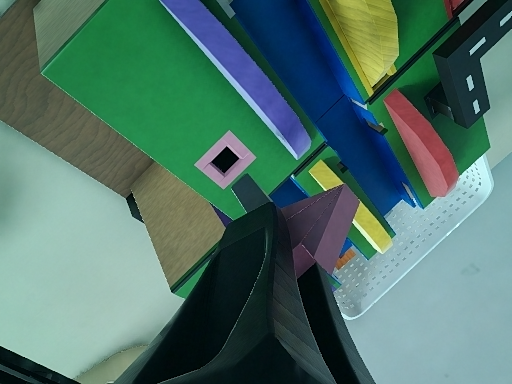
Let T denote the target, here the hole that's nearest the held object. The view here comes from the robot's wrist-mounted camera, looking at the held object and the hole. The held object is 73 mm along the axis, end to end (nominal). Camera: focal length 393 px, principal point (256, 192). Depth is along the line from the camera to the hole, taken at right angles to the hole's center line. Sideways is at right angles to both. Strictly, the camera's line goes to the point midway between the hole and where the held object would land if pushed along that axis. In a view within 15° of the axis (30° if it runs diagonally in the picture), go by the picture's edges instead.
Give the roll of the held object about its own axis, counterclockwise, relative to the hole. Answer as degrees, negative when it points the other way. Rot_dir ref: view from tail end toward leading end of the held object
-1.4

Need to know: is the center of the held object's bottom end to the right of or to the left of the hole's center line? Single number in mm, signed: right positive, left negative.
-0.6

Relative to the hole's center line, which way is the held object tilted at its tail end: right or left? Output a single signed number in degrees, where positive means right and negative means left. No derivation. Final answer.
-1.1

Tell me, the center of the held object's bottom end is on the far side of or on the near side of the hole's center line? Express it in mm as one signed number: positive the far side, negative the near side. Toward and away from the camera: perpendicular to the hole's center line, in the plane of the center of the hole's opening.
-3.0

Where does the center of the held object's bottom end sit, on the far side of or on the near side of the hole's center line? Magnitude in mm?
Near side, 3.0 mm

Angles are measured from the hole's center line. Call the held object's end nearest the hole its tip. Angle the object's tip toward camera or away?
toward

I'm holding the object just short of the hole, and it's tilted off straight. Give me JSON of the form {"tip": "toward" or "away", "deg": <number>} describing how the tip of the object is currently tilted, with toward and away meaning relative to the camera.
{"tip": "away", "deg": 14.2}

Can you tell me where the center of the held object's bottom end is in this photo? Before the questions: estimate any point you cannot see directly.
(243, 184)

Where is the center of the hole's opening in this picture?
(226, 161)

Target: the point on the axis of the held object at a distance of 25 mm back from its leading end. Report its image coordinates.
(260, 207)

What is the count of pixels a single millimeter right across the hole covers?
2.0

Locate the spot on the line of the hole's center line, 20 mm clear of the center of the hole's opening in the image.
(242, 181)

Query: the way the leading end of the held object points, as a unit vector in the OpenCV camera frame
[-0.30, -0.38, 0.88]

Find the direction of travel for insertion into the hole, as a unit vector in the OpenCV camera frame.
[-0.44, -0.53, 0.73]

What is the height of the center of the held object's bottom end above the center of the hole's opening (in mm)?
25.7 mm

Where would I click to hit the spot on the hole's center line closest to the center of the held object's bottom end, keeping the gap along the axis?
(247, 187)

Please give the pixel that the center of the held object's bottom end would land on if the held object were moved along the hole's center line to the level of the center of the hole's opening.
(222, 158)

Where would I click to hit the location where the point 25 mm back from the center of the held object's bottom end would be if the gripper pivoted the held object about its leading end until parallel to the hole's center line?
(269, 216)
